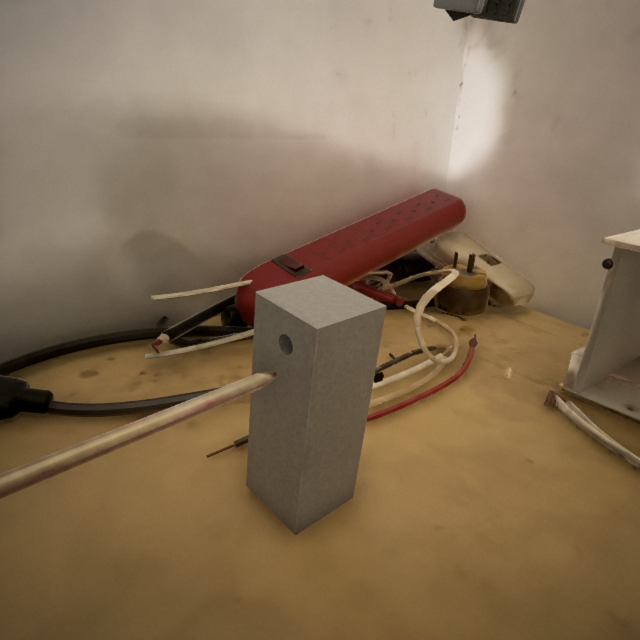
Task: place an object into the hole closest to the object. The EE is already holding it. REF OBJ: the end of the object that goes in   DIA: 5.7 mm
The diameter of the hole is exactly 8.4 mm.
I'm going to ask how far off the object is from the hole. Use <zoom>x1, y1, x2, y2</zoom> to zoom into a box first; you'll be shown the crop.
<zoom>200, 270, 350, 420</zoom>
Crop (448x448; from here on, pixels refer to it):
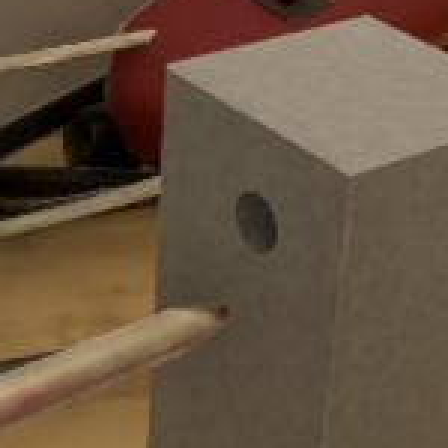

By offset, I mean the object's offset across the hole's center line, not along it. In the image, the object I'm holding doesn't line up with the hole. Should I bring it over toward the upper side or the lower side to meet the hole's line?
upper

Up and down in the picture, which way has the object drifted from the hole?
Down

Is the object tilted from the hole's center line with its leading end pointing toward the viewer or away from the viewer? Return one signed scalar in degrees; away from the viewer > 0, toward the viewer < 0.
6

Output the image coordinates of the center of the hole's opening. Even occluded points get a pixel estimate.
(256,222)

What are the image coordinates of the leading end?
(224,311)

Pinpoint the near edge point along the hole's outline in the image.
(274,215)

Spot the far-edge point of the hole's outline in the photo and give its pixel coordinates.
(238,229)

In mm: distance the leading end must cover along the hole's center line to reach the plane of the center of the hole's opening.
7.9 mm

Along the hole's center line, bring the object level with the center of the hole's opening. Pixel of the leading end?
(271,293)
